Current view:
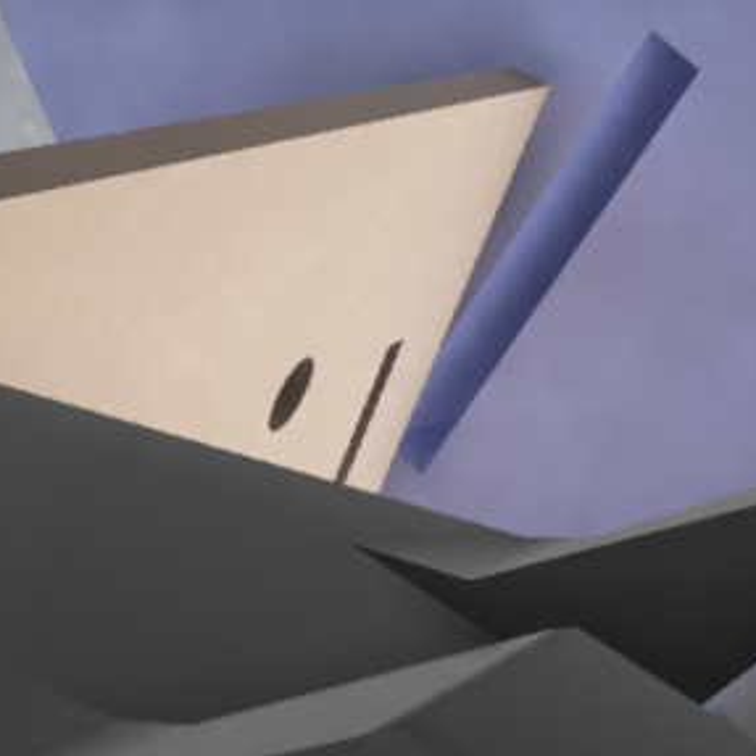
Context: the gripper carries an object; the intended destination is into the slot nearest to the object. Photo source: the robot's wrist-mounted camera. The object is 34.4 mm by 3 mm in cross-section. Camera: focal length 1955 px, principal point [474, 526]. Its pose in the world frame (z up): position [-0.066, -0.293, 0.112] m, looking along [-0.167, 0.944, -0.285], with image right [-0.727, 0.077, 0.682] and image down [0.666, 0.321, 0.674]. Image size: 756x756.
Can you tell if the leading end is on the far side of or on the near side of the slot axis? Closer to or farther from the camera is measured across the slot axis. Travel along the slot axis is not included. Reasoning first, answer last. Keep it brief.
Leading end at [436, 302], slot at [530, 265]
Gap along the axis ≈ 1.0 mm
Pushed straight in, it lands at [443, 301]
Its miss has a component of 90.7 px to the far side
Scale that way ≈ 12.19 px/mm
Offset = 90.7 / 12.19 = 7.4 mm
So: Far side
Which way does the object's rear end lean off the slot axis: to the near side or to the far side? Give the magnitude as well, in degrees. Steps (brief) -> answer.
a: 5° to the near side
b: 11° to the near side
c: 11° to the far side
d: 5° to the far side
Leading end at [436, 302]
30 mm back along its center line: [254, 387]
If it were straight, that would be at [159, 340]
The difference has a component of 78.9 px to the near side
At about 13.53 px/mm, that's 78.9 / 13.53 = 5.8 mm
Its rear end leans asin(5.8 / 30) = 11° that way, so its leading end points to the far side
So: b
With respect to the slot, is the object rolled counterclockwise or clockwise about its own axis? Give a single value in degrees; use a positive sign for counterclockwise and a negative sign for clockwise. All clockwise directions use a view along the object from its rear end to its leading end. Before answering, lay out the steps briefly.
Across its leading end, its midline runs from [417, 292] to [454, 311]
Matched to the slot, that would run from [419, 289] to [452, 315]
So it's rolled about 12° counterclockwise
So: +12
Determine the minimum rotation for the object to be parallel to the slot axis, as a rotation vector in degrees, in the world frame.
[10, 8, 4]
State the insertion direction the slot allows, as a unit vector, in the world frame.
[-0.63, 0.78, 0.00]
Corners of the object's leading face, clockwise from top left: [511, 66], [549, 85], [367, 517], [333, 498]
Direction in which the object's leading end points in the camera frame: [0.33, -0.27, 0.91]
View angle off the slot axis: 30°
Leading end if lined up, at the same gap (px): [523, 266]
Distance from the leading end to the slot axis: 7.6 mm
